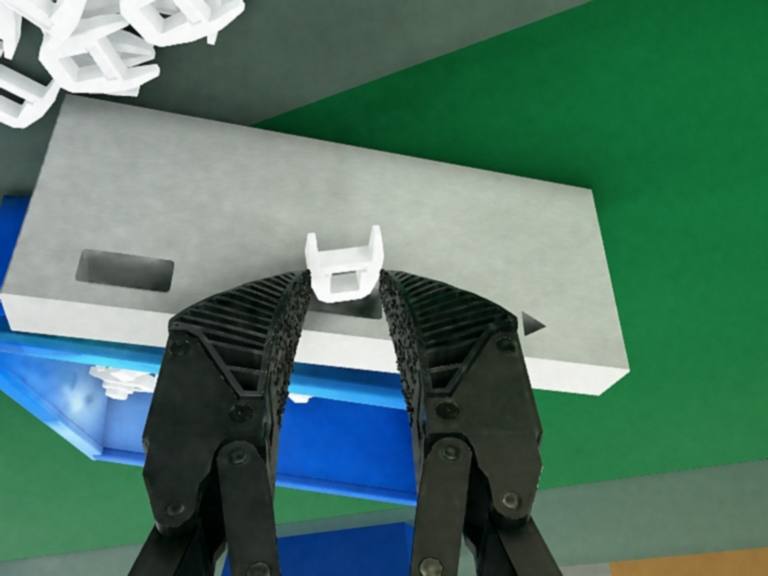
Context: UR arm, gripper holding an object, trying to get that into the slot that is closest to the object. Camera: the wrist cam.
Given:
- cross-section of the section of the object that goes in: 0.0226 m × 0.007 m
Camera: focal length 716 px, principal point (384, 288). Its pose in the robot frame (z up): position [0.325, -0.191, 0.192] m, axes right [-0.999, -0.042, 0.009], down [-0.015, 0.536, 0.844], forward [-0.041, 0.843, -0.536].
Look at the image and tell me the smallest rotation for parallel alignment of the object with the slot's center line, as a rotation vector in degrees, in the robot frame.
[-1, 0, -11]

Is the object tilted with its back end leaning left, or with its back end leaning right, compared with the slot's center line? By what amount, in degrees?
Left, 11 degrees

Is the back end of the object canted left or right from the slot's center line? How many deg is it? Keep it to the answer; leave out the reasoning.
Left, 11 degrees

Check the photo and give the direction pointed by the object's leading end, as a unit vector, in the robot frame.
[0.03, 1.00, 0.01]

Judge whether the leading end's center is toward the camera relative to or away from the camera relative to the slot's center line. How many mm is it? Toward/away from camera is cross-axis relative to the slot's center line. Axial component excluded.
Toward, 0.4 mm

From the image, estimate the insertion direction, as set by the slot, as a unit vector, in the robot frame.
[0.22, 0.98, 0.00]

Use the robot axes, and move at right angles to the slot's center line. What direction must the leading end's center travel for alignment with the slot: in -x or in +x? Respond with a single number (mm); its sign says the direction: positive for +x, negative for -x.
-0.4

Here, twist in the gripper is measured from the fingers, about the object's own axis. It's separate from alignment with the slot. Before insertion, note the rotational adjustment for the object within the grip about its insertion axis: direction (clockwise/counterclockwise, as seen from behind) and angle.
Clockwise, 10°

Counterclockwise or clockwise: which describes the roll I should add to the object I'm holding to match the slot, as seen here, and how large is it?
Clockwise, 11°.

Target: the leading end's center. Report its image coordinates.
(343, 292)

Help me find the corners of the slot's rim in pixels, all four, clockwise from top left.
(300, 278), (382, 289), (382, 320), (298, 309)

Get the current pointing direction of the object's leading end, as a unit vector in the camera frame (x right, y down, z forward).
[-0.07, 0.54, 0.84]

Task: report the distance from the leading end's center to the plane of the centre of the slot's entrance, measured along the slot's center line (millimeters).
4.3 mm

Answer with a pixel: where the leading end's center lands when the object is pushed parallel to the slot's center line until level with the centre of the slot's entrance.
(340, 299)
